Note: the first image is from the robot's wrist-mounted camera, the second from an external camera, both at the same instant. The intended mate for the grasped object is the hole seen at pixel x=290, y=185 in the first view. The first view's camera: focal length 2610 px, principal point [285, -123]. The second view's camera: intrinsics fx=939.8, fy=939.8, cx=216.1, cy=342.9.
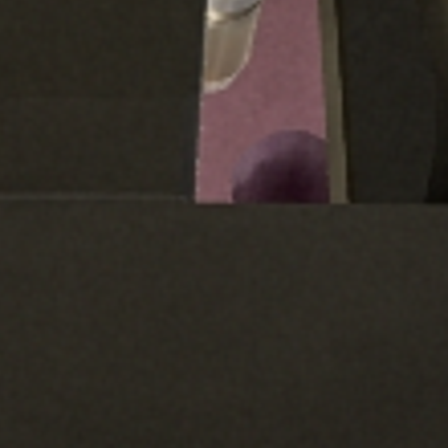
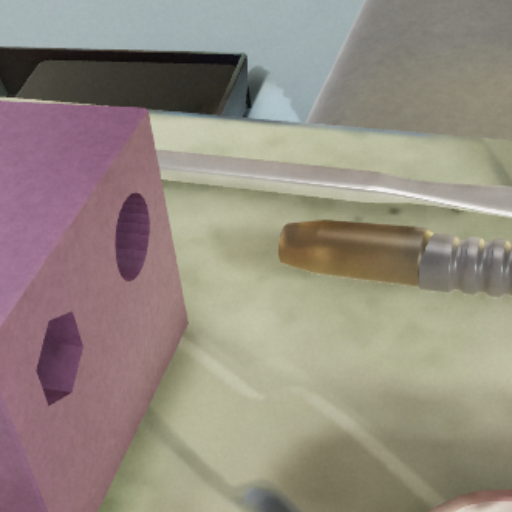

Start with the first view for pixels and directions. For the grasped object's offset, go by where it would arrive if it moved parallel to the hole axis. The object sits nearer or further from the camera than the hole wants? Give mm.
Further, 4 mm.
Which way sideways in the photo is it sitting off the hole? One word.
left
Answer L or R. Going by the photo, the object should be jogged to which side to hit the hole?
R
